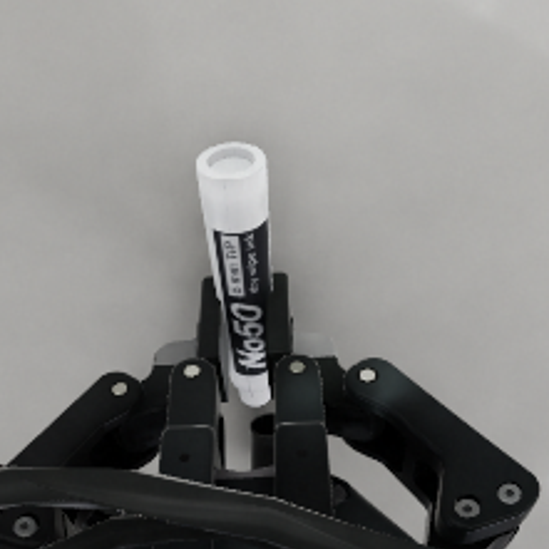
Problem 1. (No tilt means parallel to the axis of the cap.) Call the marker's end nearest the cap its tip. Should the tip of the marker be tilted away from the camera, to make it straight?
No
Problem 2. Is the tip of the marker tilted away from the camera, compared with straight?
Yes
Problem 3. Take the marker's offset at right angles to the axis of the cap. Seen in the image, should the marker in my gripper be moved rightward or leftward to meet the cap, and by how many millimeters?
Rightward, 4.2 mm
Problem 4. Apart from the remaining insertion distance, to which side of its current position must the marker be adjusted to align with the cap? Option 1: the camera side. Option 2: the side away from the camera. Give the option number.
1
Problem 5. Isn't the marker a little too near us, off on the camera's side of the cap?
No
